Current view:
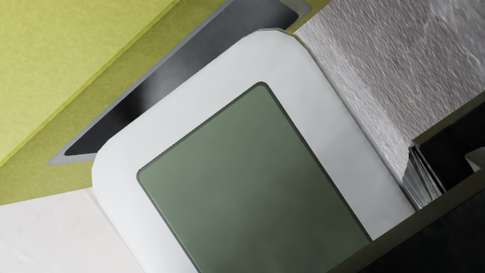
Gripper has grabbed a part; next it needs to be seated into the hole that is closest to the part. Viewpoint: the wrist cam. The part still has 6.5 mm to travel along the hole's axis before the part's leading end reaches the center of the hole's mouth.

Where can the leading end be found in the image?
x=201, y=98
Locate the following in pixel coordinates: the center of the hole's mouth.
x=189, y=81
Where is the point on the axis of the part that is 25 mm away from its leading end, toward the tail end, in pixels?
x=245, y=164
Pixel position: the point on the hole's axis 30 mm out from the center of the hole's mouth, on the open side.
x=245, y=159
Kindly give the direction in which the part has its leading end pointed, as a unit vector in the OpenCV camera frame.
[-0.56, -0.83, 0.01]
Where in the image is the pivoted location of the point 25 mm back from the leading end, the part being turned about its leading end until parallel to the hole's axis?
x=247, y=163
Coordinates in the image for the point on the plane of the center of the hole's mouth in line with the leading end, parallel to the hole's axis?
x=189, y=82
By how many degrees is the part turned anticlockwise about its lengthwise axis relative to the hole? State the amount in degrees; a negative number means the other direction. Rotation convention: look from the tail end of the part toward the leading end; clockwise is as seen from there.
-7
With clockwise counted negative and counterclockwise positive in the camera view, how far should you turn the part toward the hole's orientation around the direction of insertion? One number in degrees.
+7°
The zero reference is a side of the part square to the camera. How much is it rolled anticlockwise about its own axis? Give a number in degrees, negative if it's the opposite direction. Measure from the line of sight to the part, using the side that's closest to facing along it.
14
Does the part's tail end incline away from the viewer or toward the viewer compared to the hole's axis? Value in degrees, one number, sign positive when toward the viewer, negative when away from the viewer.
2
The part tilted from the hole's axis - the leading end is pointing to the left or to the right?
right
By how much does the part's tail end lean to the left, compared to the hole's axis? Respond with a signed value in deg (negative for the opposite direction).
2
